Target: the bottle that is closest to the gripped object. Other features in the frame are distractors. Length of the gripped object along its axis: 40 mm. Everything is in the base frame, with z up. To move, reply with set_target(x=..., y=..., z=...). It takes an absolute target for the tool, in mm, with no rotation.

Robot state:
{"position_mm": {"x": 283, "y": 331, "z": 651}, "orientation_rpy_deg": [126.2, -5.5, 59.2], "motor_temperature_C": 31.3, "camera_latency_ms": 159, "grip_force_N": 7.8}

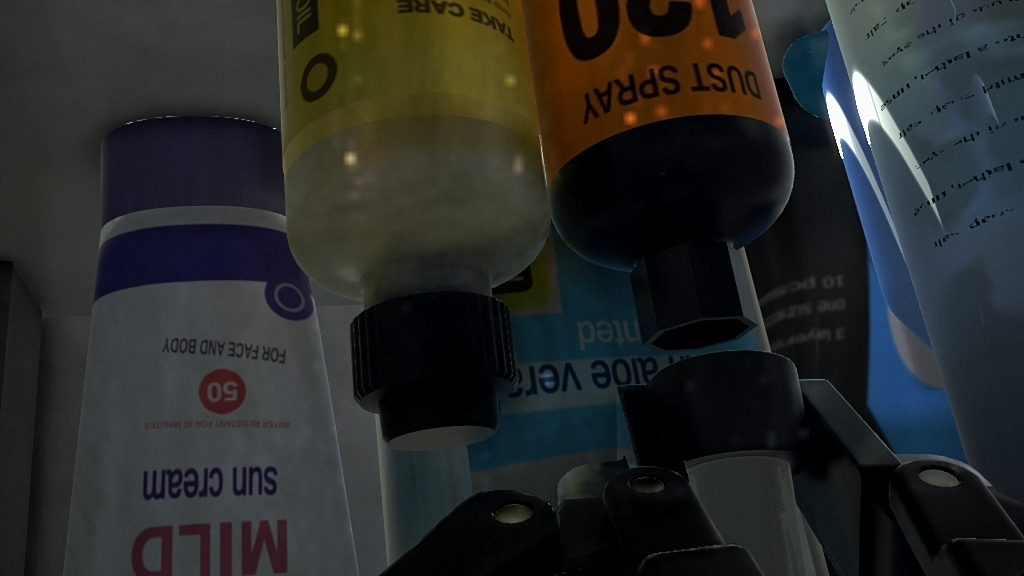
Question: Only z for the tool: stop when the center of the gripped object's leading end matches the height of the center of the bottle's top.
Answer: set_target(x=283, y=331, z=643)

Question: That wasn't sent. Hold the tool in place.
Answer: set_target(x=283, y=331, z=651)

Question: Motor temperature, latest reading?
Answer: 31.3 C
